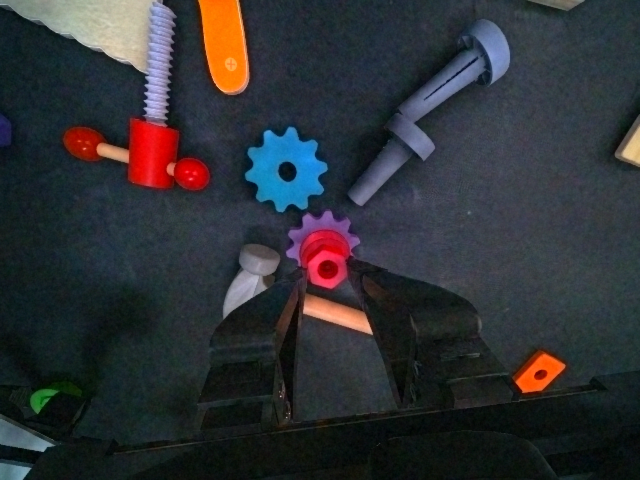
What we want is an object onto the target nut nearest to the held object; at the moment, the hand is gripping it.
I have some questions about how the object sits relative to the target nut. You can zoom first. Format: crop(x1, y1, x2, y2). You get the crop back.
crop(280, 200, 400, 320)
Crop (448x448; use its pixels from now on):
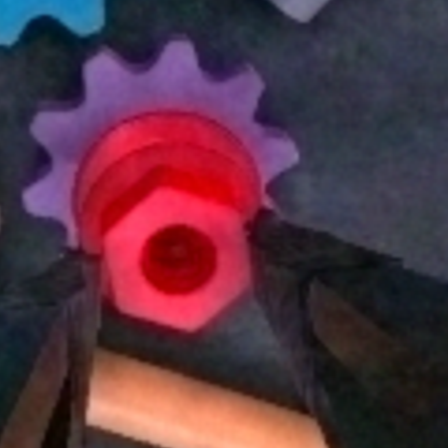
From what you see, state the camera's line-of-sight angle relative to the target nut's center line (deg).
20.6°
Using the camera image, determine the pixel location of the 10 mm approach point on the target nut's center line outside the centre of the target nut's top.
x=171, y=225
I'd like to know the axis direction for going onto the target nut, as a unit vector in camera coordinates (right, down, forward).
[-0.04, -0.29, 0.96]
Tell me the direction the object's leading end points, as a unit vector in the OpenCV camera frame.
[-0.04, -0.29, 0.96]
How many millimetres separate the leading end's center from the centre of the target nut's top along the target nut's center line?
0 mm
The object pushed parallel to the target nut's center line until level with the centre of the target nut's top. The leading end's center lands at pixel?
x=173, y=231
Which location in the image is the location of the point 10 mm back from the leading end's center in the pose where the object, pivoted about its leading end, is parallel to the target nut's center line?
x=176, y=253
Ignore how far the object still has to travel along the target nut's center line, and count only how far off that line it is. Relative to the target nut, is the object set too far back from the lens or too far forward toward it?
Too far back from the lens, 5 mm.
